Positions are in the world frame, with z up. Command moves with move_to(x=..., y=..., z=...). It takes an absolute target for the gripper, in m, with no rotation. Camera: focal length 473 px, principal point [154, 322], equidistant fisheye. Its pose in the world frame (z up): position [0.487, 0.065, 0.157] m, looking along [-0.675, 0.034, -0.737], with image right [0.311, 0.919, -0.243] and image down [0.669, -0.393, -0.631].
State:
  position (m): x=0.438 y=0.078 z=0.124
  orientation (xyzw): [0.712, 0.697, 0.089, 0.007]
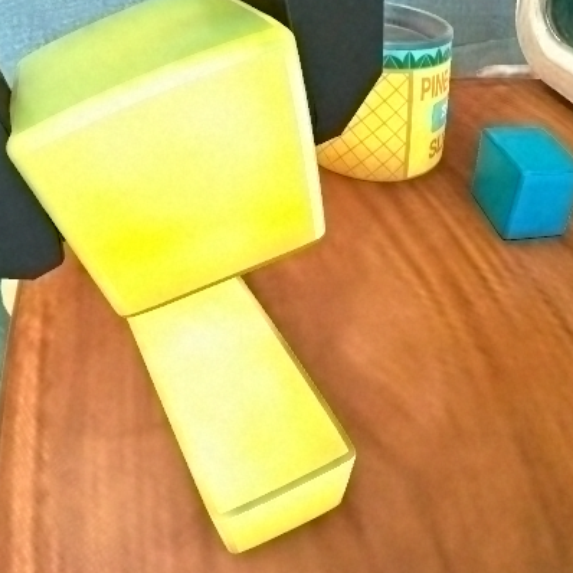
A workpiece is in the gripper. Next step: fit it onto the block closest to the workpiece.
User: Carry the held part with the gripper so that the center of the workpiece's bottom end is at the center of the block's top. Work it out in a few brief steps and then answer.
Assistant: Now at x=0.438 y=0.078 z=0.124
Move by x=0.000 y=-0.002 z=-0.036
x: 0.438 + 0.000 = 0.438
y: 0.078 - 0.002 = 0.076
z: 0.124 - 0.036 = 0.088
So: move_to(x=0.438, y=0.076, z=0.088)

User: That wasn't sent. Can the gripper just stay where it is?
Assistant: move_to(x=0.438, y=0.078, z=0.124)
